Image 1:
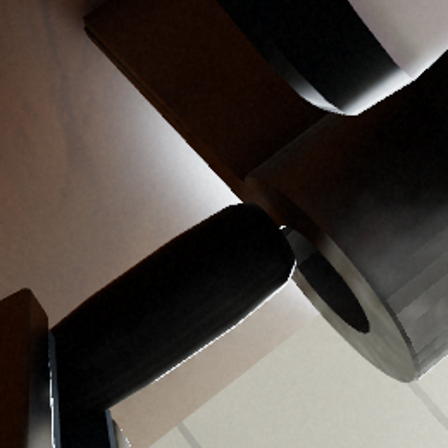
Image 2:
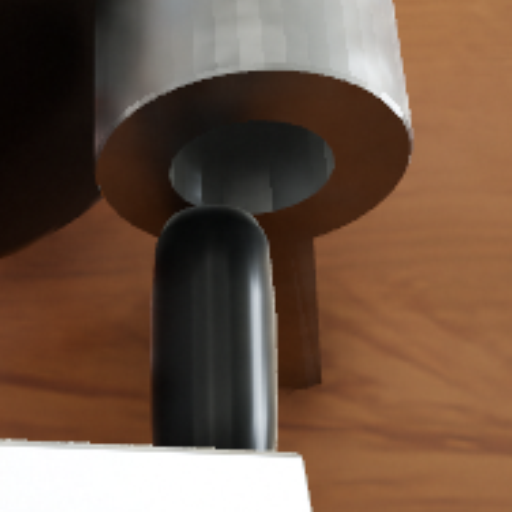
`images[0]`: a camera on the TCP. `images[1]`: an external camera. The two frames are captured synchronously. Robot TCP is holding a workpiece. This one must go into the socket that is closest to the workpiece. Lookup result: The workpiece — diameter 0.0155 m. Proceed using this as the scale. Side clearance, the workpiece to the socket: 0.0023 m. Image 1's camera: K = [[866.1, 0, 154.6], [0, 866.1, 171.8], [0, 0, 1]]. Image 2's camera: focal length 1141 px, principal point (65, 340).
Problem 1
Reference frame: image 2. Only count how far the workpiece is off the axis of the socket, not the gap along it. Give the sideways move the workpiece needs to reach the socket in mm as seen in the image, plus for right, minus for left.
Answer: +5.4 mm
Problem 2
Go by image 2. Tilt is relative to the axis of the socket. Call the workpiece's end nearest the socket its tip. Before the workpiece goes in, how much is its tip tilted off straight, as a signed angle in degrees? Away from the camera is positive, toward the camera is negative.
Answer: -2°
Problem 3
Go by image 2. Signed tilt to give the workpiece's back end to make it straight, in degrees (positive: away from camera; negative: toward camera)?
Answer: -2°
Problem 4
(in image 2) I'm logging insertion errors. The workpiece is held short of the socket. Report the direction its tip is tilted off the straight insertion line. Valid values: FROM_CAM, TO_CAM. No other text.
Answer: TO_CAM
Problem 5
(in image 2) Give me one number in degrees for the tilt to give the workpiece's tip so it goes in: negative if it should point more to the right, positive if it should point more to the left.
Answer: +2°
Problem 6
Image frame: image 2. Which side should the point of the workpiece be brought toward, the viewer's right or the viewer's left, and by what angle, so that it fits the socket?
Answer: The viewer's left, 2°
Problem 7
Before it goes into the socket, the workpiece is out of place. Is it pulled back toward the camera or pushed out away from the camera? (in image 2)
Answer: Pushed out
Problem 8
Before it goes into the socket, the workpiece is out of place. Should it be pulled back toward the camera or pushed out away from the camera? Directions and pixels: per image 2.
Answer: Pulled back
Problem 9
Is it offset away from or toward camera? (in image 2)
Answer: Away
